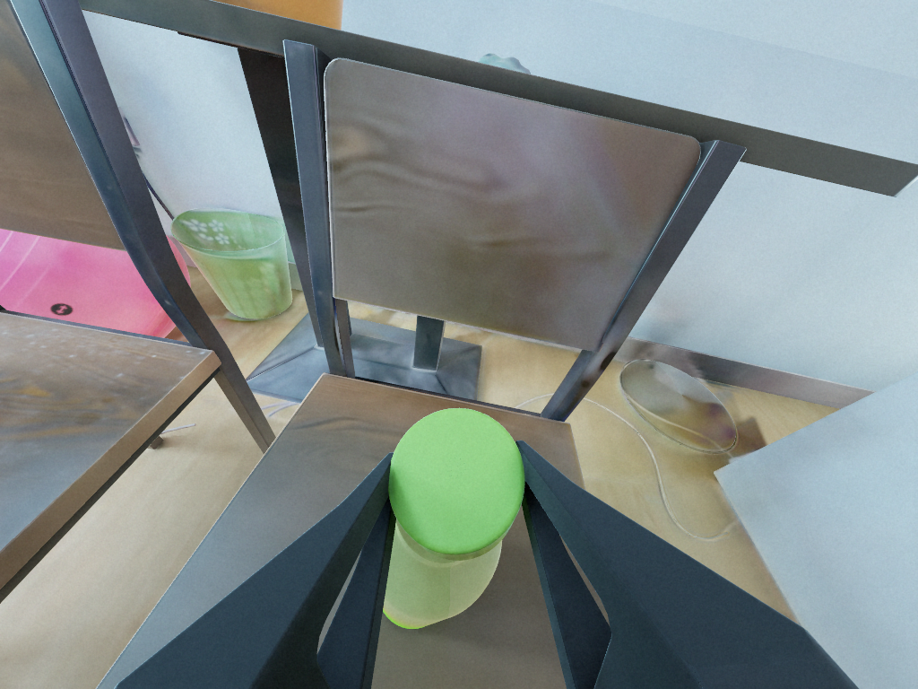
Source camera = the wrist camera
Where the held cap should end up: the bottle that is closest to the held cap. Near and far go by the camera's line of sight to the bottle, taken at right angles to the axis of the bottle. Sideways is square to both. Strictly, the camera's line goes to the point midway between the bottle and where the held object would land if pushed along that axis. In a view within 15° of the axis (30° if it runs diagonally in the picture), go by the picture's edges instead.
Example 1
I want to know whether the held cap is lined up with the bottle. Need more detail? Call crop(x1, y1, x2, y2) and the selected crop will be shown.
crop(340, 410, 540, 610)
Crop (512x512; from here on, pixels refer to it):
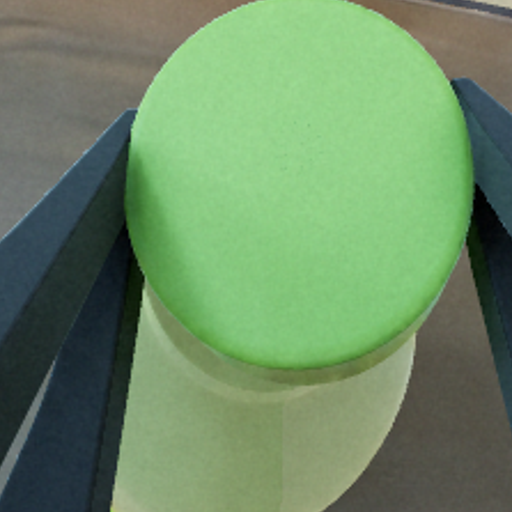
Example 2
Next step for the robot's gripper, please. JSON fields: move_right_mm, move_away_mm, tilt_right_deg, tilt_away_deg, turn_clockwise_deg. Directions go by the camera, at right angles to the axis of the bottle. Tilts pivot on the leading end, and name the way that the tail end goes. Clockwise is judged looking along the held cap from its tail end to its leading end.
{"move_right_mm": -2.7, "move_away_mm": -5.0, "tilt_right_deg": 10, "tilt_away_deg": 9, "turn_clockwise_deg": 0}
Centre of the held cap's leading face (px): (304, 194)
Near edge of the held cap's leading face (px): (235, 368)
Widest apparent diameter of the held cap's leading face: 335 px
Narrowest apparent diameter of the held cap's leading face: 301 px
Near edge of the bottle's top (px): (206, 375)
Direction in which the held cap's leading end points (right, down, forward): [0.05, 0.68, 0.73]
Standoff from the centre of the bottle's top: 0.0062 m
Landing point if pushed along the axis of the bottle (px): (298, 207)
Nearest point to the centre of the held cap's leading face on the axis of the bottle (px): (276, 216)
